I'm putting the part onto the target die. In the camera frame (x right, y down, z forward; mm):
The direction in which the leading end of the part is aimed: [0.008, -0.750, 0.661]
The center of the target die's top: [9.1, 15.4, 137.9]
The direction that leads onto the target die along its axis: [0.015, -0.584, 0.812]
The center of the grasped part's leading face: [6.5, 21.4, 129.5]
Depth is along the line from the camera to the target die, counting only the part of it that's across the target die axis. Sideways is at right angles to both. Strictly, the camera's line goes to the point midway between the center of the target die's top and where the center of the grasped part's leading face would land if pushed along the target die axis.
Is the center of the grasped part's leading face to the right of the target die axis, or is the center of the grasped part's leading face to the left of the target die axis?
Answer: Left
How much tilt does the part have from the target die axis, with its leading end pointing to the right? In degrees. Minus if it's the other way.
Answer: 0.5
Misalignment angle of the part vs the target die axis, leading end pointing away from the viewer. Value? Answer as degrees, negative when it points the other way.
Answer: -12.9
